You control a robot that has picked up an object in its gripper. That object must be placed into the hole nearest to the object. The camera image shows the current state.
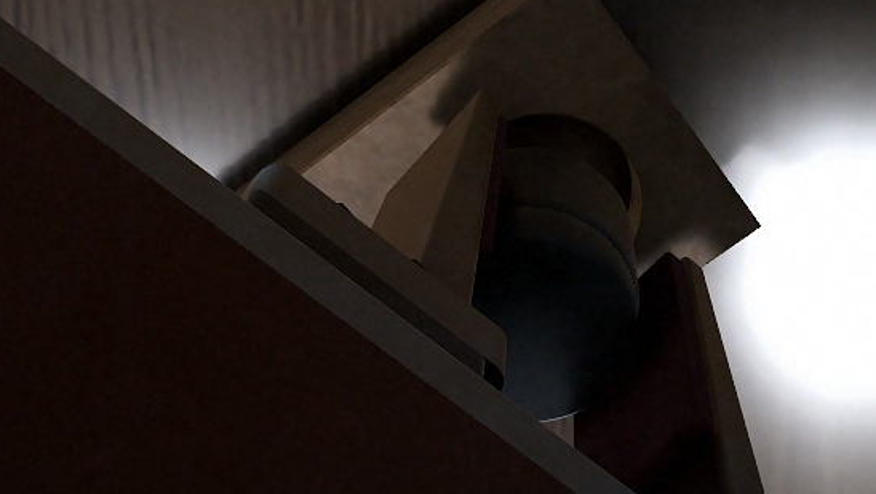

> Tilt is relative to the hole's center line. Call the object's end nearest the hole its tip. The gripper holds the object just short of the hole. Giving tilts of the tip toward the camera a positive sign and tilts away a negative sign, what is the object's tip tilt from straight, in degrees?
+8°

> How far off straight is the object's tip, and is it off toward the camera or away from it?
8°, toward the camera

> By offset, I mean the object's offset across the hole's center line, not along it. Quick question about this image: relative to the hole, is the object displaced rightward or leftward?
It's displaced leftward.

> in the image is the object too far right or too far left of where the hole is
too far left

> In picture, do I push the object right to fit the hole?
Yes

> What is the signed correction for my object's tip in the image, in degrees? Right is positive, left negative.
-8°

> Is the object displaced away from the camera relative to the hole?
No
